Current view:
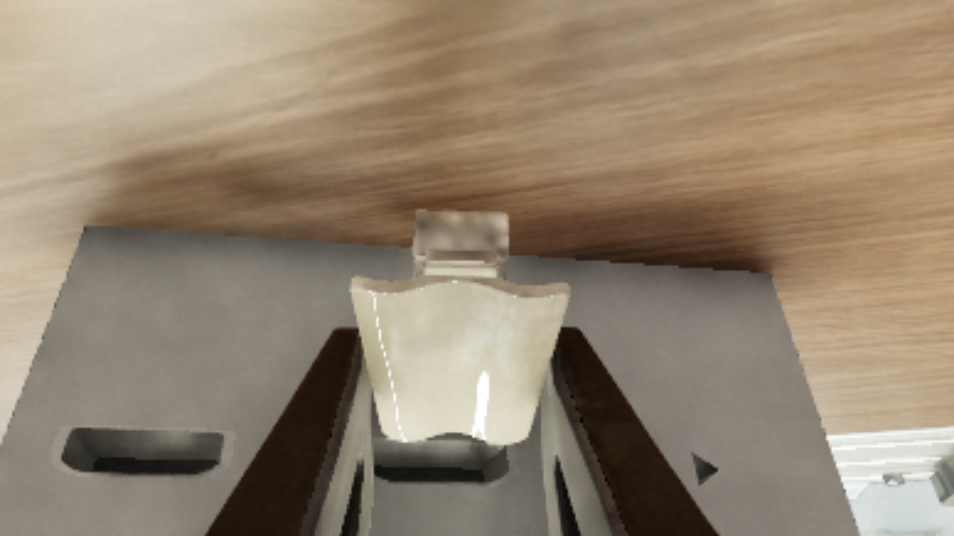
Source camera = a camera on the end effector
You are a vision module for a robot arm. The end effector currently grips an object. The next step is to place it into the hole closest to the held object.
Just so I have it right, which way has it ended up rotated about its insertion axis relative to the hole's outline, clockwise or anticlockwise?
Clockwise
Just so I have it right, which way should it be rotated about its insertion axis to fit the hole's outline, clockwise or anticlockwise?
Anticlockwise
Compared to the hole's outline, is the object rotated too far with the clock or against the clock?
with
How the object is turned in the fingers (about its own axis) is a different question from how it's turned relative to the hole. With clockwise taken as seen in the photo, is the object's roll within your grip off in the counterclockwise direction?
No
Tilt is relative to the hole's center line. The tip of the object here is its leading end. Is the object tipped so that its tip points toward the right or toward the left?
Its tip points toward the right.
